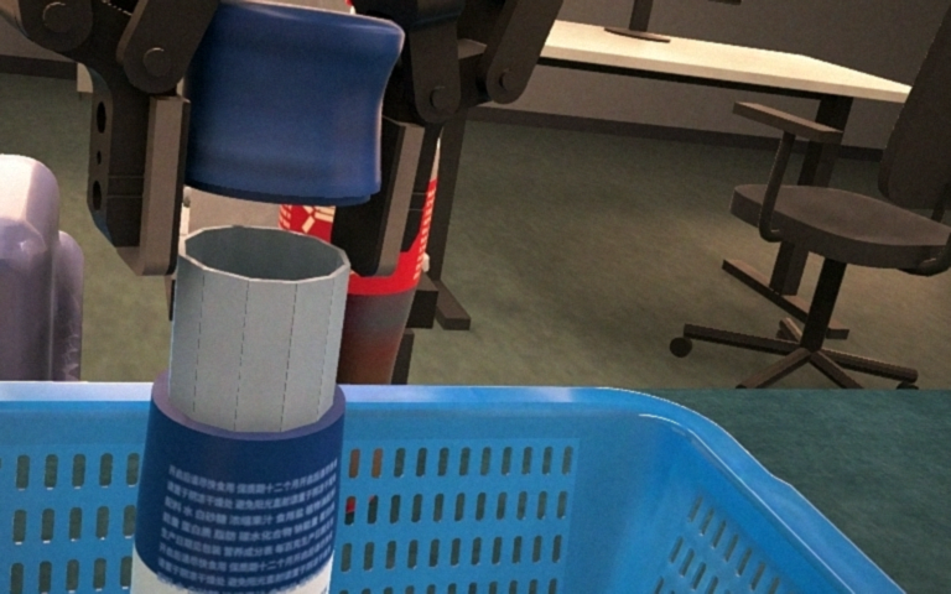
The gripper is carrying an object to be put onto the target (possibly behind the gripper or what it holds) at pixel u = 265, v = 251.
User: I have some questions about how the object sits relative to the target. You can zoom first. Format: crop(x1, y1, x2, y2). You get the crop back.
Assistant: crop(130, 0, 520, 390)
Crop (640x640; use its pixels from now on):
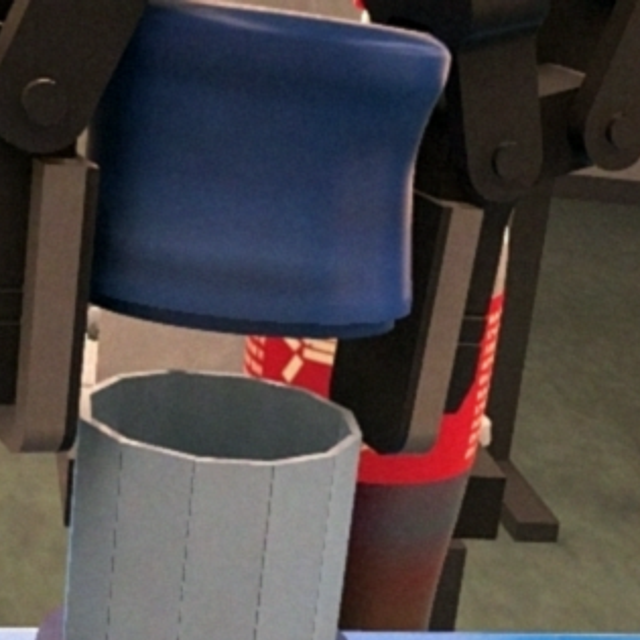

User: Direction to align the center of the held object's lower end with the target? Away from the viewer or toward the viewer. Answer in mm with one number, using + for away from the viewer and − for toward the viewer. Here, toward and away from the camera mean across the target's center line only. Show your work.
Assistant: Leading end at x=240, y=307, target at x=221, y=413
Gap along the axis ≈ 16.0 mm
Pushed straight on, it lands at x=228, y=420
Its miss has a component of 5.9 px toward the viewer
Scale that way ≈ 2.37 px/mm
Offset = 5.9 / 2.37 = 2.5 mm
Answer: 2.5

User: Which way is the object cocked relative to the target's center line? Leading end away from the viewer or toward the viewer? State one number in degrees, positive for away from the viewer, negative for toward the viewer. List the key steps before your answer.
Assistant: If it were straight, the object would be seen about 75° from end-on
It's seen about 81° from end-on
Its back end leans 81 - 75 = 6° away from the viewer, so its leading end points toward the viewer
Answer: -6

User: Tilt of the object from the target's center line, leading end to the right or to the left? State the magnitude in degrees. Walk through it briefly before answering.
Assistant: Leading end at x=240, y=307
30 mm back along its center line: x=259, y=79
If it were straight, that would be at x=262, y=82
The difference has a component of 3.5 px to the left
At about 7.93 px/mm, that's 3.5 / 7.93 = 0.4 mm
Its back end leans asin(0.4 / 30) = 1° that way, so its leading end points to the right
Answer: right, 1°

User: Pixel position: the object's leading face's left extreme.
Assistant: x=81, y=291

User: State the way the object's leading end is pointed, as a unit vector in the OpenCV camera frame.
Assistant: [-0.13, 0.96, 0.24]

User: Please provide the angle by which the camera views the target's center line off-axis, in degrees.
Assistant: 71°
